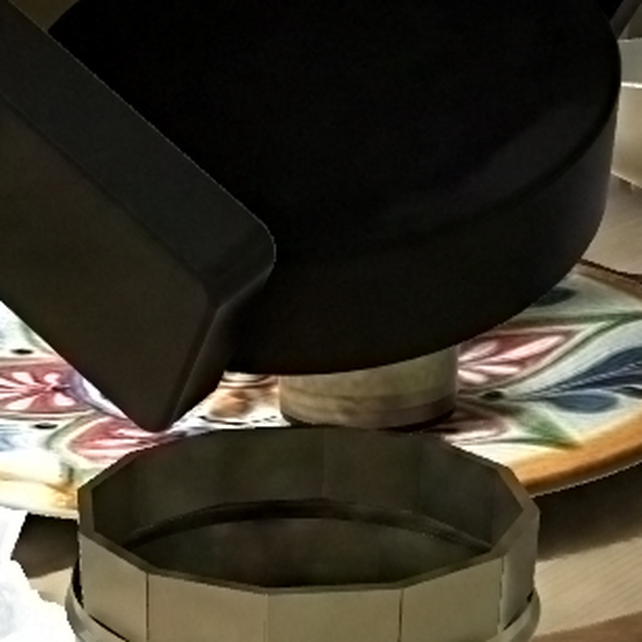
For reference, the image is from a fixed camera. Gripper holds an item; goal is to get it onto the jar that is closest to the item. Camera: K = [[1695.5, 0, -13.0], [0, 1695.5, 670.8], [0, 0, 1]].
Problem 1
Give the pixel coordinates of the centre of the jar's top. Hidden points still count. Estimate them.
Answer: [299, 499]
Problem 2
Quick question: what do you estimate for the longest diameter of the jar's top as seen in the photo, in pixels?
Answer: 455 px
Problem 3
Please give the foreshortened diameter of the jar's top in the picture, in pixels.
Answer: 168 px
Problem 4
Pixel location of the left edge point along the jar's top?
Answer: [73, 498]
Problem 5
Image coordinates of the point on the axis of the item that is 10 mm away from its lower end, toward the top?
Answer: [307, 85]
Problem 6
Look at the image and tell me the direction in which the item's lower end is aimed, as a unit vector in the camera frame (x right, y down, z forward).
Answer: [0.16, 0.62, 0.77]
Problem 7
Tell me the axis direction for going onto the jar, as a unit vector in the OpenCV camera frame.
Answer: [0.06, 0.89, 0.46]
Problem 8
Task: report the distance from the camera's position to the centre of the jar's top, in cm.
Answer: 16.8 cm
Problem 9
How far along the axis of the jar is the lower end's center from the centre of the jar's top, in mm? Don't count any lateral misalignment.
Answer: 30 mm
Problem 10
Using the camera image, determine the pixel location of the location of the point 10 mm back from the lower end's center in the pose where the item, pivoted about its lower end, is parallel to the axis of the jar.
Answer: [311, 66]
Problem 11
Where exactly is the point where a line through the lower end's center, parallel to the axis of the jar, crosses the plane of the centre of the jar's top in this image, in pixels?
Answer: [301, 499]
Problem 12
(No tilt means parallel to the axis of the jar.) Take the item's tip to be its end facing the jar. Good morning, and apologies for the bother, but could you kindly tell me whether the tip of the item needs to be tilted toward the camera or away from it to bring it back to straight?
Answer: Toward
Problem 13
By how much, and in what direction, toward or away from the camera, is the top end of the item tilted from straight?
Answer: 24° toward the camera
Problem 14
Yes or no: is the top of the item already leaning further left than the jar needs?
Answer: yes
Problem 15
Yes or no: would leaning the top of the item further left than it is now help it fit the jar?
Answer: no
